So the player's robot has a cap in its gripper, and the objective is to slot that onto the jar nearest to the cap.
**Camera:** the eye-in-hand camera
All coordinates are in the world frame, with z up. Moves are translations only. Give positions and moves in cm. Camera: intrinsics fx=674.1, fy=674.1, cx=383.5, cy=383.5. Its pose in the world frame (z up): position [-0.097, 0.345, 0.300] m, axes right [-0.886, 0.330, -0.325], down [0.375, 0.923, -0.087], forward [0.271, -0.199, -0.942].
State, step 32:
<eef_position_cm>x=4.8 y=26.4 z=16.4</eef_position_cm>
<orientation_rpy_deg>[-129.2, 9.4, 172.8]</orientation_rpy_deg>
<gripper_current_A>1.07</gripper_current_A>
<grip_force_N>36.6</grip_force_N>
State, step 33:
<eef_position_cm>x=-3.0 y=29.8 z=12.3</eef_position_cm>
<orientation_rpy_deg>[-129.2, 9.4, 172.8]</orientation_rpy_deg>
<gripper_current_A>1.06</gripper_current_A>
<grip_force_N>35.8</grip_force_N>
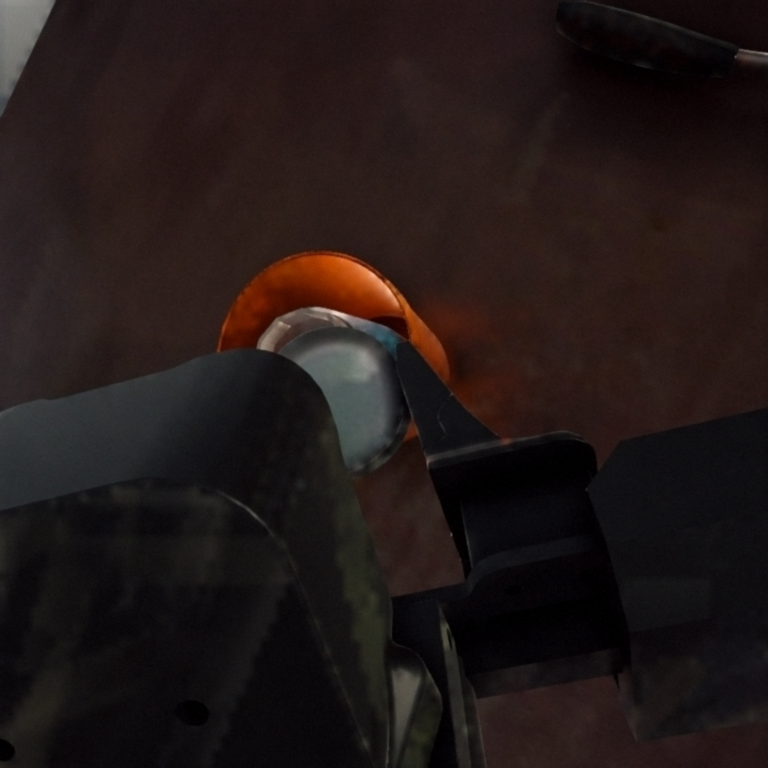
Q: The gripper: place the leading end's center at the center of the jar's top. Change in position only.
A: x=1.2 y=-2.1 z=-1.3
